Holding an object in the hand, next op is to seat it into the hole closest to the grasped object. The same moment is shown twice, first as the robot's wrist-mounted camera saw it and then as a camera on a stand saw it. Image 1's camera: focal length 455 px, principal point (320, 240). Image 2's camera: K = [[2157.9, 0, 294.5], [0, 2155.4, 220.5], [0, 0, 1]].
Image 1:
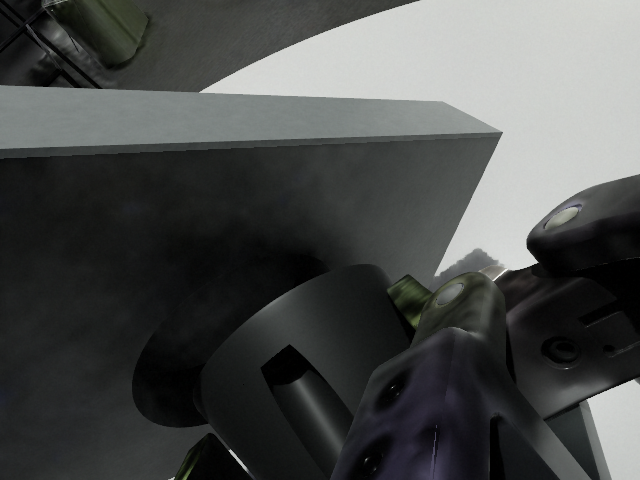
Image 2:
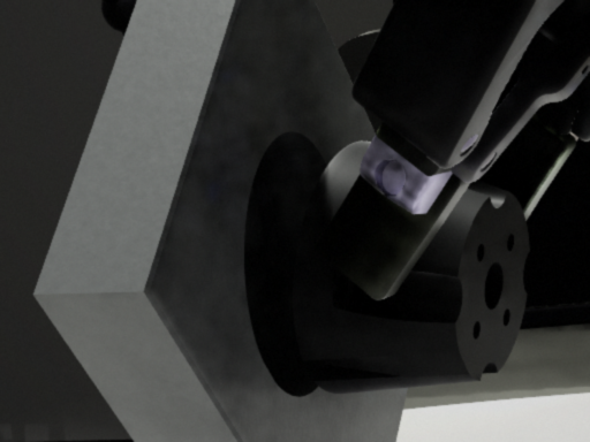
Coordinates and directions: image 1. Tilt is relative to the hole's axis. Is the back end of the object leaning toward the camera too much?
No

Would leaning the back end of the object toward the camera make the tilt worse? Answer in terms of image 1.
No

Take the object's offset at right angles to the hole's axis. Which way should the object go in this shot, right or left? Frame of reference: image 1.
It should go left.

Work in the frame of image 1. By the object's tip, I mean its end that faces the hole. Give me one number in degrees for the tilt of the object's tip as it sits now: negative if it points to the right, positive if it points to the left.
-4°
